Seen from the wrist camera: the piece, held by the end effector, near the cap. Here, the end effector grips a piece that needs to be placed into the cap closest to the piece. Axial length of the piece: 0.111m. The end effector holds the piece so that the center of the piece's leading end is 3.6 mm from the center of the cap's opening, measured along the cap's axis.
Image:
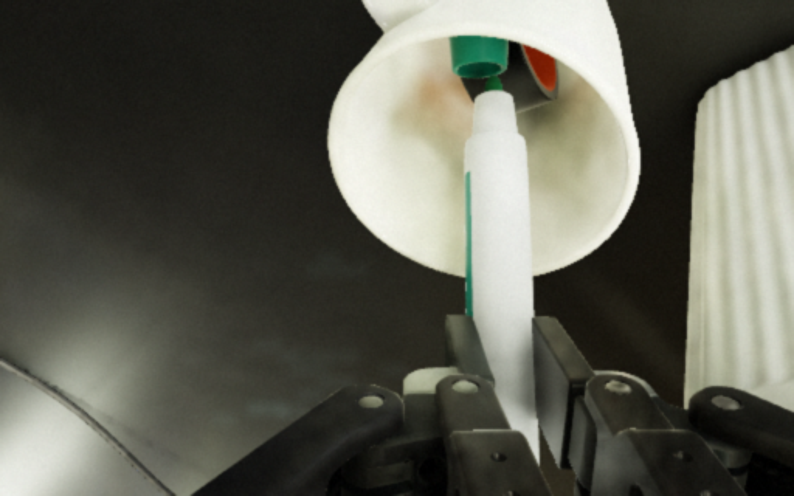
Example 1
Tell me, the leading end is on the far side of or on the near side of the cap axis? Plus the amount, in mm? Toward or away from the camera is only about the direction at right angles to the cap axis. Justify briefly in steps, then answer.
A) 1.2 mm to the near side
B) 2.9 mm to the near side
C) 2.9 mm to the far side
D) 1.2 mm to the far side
Leading end at (493, 77), cap at (479, 69)
Gap along the axis ≈ 3.6 mm
Pushed straight in, it lands at (493, 66)
Its miss has a component of 3.2 px to the near side
Scale that way ≈ 1.12 px/mm
Offset = 3.2 / 1.12 = 2.9 mm
Answer: B

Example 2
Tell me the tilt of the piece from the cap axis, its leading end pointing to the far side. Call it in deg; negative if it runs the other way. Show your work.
If it were straight, the piece would be seen about 72° from end-on
It's seen about 60° from end-on
Its back end leans 72 - 60 = 12° to the near side, so its leading end points to the far side
Answer: +12

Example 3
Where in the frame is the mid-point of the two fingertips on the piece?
(498, 352)

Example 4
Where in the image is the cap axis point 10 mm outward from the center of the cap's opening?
(479, 102)
